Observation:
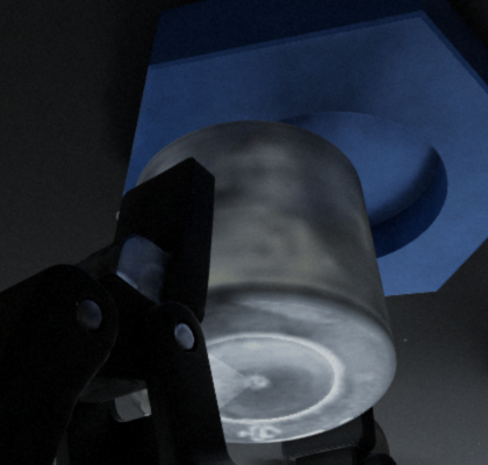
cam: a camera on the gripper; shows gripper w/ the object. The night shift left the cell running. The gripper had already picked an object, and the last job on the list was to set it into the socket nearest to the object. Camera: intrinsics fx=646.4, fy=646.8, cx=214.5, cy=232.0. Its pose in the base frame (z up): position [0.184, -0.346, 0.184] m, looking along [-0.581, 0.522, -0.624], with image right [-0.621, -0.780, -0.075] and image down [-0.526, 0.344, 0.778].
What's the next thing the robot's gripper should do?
Swing the object's tail end 4° left and 4° away from the camera, pivoting on its leading end. Shift the object 20.5 mm right and 1.7 mm away from the camera. Then slide it straight in.
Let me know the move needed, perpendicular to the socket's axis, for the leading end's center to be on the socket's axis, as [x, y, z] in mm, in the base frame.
[-13.1, -15.9, 0.0]
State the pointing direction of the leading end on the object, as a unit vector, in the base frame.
[-0.02, 0.11, -0.99]
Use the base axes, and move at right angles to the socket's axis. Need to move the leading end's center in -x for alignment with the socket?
yes
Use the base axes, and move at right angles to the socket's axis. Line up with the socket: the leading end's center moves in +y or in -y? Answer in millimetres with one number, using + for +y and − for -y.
-15.9
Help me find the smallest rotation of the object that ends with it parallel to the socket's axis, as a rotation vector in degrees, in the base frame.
[-6, -1, 0]
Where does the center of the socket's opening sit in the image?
(317, 199)
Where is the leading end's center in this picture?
(238, 211)
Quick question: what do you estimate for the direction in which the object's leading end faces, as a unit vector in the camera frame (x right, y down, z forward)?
[0.01, -0.73, 0.69]
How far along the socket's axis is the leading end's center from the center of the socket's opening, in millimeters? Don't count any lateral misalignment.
6.1 mm
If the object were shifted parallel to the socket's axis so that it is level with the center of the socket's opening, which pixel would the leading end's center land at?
(239, 193)
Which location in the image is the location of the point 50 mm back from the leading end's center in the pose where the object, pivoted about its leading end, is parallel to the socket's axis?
(226, 390)
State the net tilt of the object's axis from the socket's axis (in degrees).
6°
